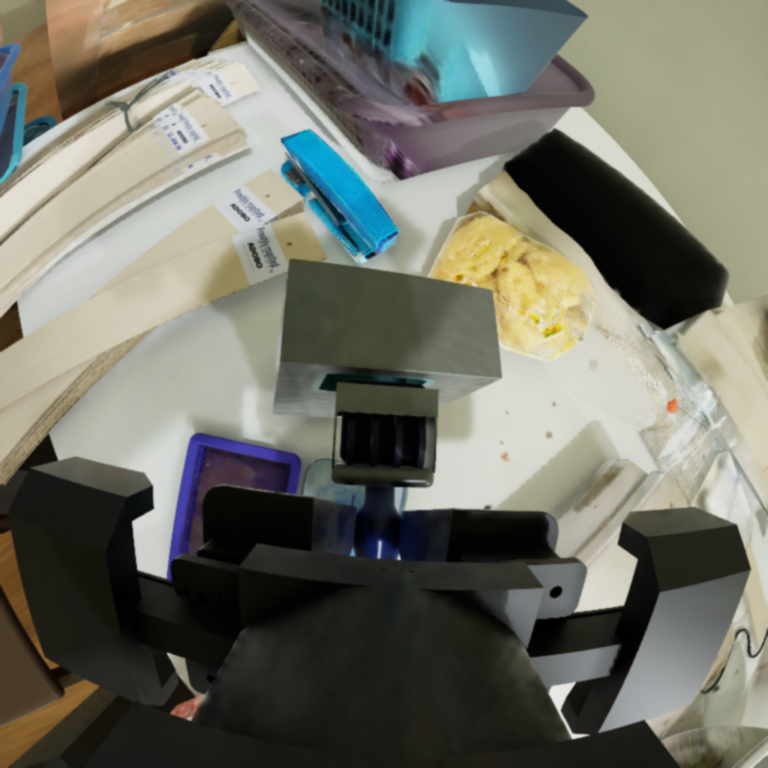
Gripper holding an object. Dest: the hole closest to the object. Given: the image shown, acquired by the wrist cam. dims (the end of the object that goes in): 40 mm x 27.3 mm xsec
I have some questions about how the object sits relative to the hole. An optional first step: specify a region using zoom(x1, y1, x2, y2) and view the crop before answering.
zoom(210, 270, 570, 630)
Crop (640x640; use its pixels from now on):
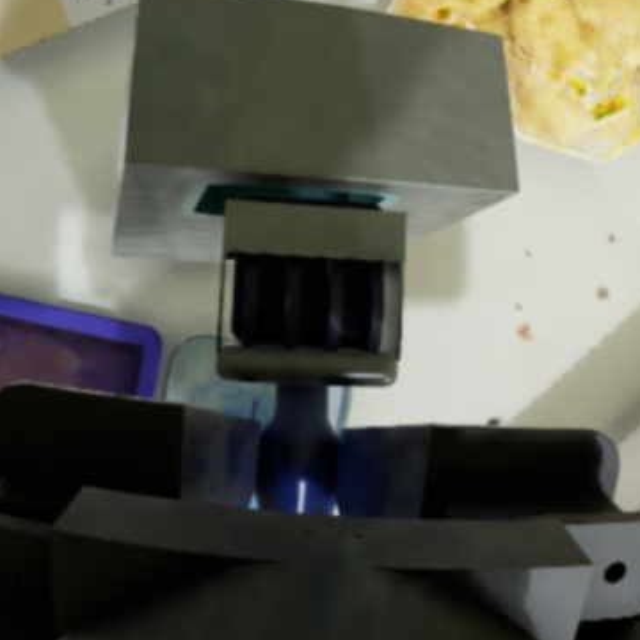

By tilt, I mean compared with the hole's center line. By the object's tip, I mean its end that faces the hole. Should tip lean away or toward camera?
away

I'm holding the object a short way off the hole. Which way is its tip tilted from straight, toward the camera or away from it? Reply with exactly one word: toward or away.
toward

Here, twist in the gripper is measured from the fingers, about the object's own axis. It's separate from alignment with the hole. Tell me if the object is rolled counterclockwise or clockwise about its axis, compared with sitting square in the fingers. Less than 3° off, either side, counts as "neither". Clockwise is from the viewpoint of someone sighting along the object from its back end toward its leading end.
clockwise

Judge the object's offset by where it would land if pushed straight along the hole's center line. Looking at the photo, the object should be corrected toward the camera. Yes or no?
No

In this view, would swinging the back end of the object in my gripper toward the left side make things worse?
Yes

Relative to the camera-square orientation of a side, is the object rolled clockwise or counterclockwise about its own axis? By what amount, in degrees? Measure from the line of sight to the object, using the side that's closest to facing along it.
clockwise, 7°

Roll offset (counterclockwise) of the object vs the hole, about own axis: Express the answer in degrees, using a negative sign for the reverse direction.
+10

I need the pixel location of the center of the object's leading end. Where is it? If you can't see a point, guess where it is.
(311, 201)

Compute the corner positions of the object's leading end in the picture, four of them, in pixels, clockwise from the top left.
(244, 190), (385, 201), (372, 210), (242, 201)

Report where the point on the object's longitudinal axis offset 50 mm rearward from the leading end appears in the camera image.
(300, 415)

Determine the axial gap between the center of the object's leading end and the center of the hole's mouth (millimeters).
2.4 mm

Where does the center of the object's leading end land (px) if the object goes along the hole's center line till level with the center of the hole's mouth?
(311, 191)
